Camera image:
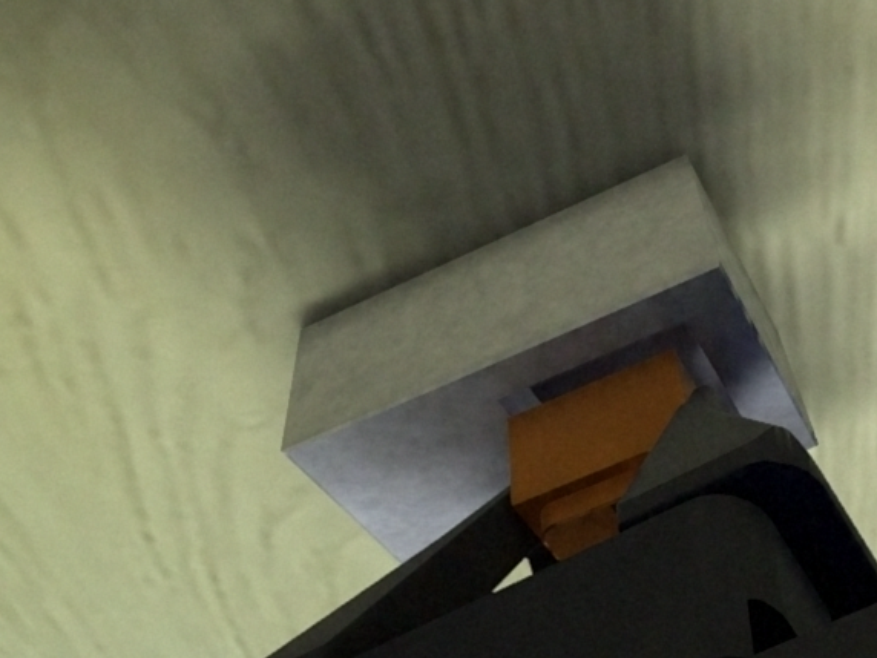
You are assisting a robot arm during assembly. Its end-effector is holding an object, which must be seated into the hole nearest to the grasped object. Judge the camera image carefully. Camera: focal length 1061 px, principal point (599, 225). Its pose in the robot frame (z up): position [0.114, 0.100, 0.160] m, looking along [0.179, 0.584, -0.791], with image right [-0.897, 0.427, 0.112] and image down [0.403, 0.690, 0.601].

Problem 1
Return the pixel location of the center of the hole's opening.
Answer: (632, 422)
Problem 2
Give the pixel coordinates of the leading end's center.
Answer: (626, 439)
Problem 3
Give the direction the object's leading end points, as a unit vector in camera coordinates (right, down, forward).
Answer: [-0.11, -0.58, 0.81]
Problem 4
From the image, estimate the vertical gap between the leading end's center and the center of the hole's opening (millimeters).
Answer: 2 mm
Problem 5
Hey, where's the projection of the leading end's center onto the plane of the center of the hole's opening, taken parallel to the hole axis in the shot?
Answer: (625, 432)
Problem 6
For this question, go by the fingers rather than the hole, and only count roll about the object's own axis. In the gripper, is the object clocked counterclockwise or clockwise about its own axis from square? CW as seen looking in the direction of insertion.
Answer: clockwise
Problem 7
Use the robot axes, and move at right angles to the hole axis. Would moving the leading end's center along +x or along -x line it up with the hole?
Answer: -x
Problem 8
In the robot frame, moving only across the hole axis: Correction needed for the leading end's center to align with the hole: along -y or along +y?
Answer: -y
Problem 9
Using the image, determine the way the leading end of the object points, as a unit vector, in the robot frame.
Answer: [0.01, 0.03, -1.00]
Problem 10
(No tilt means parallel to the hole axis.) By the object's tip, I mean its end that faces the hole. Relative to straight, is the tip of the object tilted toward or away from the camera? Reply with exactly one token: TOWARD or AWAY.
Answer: AWAY
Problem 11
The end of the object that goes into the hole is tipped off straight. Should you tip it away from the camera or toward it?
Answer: toward
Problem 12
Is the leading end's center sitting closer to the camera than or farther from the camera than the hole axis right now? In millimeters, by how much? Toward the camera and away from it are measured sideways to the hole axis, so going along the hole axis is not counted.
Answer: farther, 2 mm
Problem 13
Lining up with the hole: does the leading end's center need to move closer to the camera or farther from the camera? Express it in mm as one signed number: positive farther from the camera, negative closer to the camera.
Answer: -2
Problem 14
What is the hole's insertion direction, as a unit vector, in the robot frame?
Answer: [0.00, 0.00, -1.00]
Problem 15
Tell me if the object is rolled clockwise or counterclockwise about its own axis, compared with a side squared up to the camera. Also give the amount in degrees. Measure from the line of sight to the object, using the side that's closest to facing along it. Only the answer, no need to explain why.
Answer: counterclockwise, 18 degrees
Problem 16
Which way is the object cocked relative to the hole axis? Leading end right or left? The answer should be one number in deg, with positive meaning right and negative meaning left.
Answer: 0
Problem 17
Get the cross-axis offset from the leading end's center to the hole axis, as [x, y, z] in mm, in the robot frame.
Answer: [-2.1, -1.8, 0.0]
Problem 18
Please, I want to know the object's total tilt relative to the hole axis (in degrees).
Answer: 2 degrees
